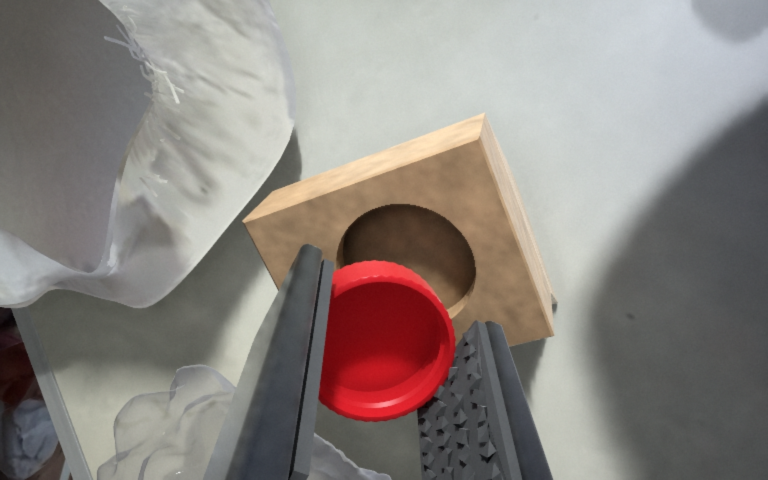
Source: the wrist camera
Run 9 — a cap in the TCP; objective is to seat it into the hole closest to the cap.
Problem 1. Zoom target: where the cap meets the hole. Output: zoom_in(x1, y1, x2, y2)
zoom_in(250, 130, 550, 430)
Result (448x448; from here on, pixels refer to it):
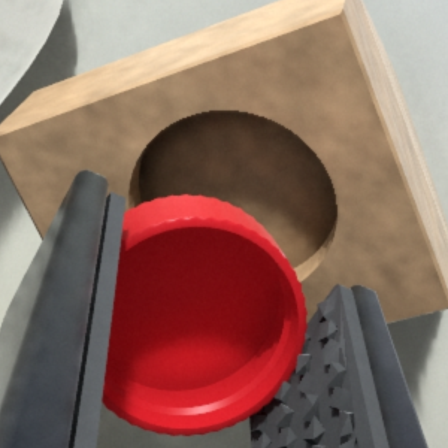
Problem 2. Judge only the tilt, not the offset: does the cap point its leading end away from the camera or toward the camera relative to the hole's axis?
away
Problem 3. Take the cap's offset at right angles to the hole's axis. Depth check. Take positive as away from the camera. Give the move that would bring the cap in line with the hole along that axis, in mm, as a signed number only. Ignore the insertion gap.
+1.4
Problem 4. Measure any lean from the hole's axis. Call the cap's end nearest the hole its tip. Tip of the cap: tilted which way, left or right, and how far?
15° to the left
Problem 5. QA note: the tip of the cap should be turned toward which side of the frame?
Right
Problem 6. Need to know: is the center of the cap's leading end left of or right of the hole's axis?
left
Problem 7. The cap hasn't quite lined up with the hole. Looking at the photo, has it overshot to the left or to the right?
It has overshot to the left.
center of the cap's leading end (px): [181, 296]
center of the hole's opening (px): [230, 209]
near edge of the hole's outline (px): [265, 117]
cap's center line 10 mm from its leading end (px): [190, 325]
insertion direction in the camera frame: [0.19, -0.41, 0.89]
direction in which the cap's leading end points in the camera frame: [-0.14, -0.24, 0.96]
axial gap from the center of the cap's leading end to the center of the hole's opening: 31.7 mm
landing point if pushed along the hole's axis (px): [220, 197]
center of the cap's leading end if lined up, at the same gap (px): [194, 310]
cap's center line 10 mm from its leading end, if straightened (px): [165, 337]
